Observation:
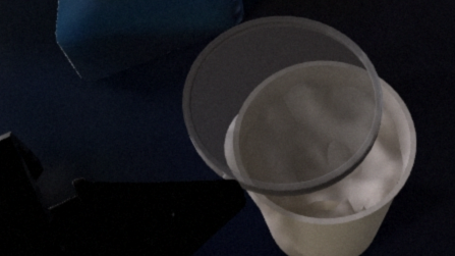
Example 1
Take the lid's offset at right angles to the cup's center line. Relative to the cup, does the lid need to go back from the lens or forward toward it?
Forward toward the lens, 13.6 mm.
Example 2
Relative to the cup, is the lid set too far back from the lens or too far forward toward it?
Too far back from the lens, 13.6 mm.
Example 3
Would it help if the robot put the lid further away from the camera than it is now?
No
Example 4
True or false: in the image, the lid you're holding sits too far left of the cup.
True
